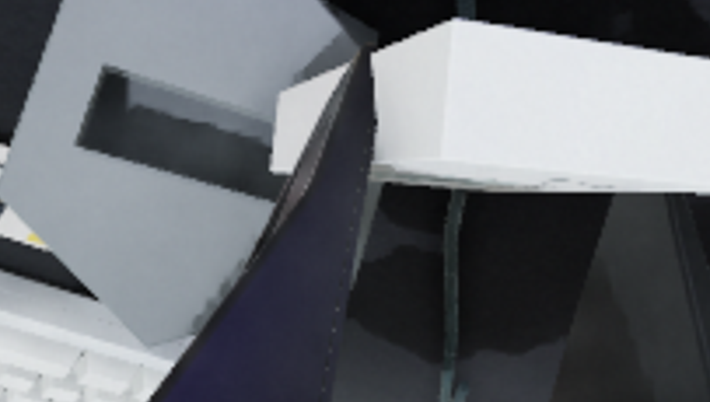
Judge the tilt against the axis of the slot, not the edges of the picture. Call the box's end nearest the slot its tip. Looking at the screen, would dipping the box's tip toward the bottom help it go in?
No

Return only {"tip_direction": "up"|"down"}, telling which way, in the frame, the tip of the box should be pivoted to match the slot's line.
{"tip_direction": "up"}

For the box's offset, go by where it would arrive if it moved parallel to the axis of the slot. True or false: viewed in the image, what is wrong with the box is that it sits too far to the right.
True

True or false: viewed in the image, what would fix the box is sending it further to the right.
False

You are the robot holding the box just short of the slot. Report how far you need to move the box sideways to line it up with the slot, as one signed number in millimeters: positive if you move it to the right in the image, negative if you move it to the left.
-35 mm

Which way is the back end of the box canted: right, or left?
It's canted right.

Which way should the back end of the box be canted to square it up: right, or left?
It should be canted left.

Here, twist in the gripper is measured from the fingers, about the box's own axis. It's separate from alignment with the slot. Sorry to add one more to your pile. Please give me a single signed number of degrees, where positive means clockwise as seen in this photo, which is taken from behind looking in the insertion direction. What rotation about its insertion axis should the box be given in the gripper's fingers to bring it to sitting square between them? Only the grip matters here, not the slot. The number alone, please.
12.4

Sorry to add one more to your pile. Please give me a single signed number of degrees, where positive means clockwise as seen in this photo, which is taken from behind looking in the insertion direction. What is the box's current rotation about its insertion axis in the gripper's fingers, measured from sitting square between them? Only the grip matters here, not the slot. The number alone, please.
-12.4

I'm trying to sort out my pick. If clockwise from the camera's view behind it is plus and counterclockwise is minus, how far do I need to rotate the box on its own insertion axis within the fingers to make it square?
12.4°

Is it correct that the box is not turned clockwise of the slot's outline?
Yes

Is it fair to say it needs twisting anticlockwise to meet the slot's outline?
No
